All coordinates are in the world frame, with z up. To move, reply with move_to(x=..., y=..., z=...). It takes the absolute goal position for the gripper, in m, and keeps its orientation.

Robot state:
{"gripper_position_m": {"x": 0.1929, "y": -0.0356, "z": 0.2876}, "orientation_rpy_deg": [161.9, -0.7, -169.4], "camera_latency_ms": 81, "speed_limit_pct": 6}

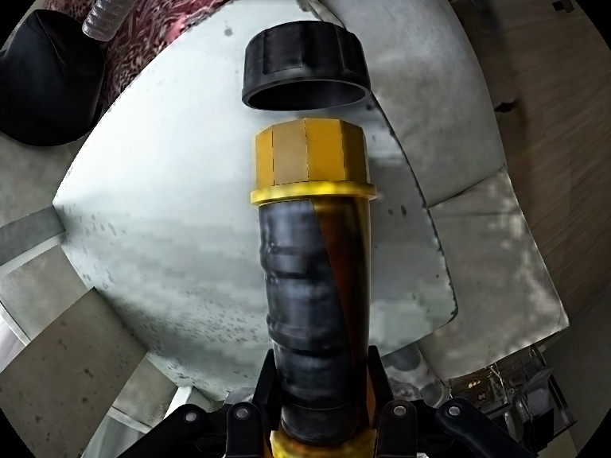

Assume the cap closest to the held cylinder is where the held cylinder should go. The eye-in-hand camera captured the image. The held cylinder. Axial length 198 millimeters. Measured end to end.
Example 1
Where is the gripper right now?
{"x": 0.1929, "y": -0.0356, "z": 0.2876}
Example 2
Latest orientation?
[161.9, -0.7, -169.4]
